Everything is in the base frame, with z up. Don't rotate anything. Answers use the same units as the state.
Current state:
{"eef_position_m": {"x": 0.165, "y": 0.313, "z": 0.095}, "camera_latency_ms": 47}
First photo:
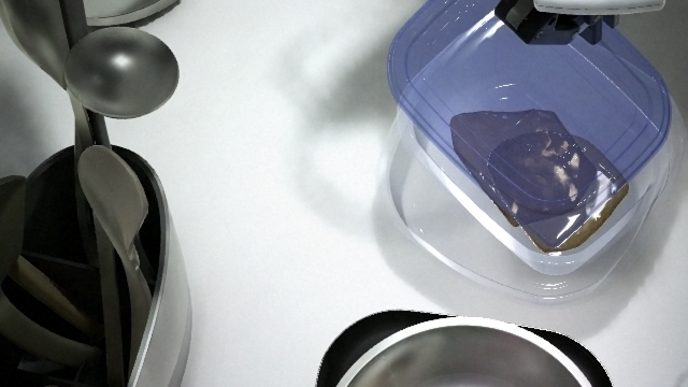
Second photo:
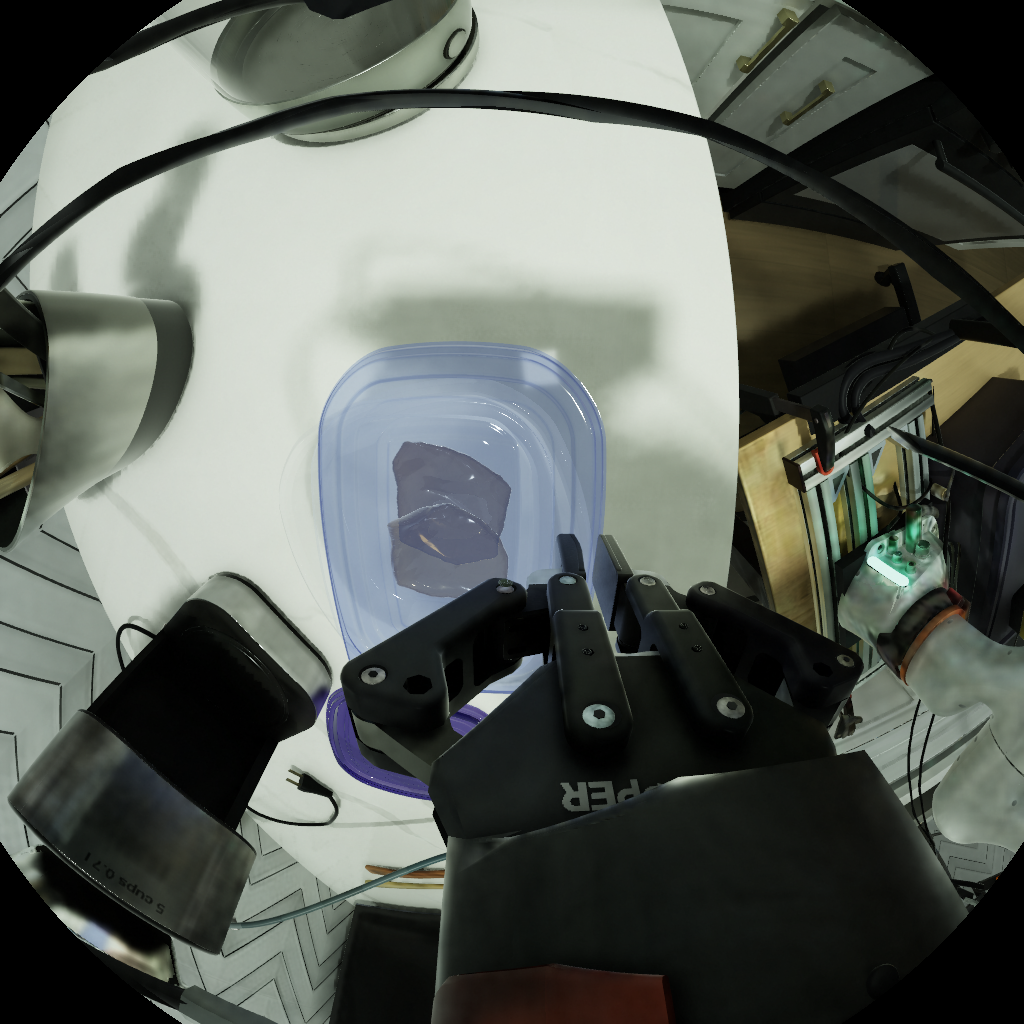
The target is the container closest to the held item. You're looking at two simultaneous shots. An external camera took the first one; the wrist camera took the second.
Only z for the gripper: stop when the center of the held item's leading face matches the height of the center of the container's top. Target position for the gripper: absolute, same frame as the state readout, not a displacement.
{"x": 0.165, "y": 0.313, "z": 0.079}
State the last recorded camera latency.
47 ms
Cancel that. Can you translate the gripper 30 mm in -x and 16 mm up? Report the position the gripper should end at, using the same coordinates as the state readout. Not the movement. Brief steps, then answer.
Now at {"x": 0.165, "y": 0.313, "z": 0.095}
Move by {"x": -0.030, "y": 0.000, "z": 0.016}
x: 0.165 - 0.030 = 0.135
y: 0.313 + 0.000 = 0.313
z: 0.095 + 0.016 = 0.111
Final answer: {"x": 0.135, "y": 0.313, "z": 0.111}
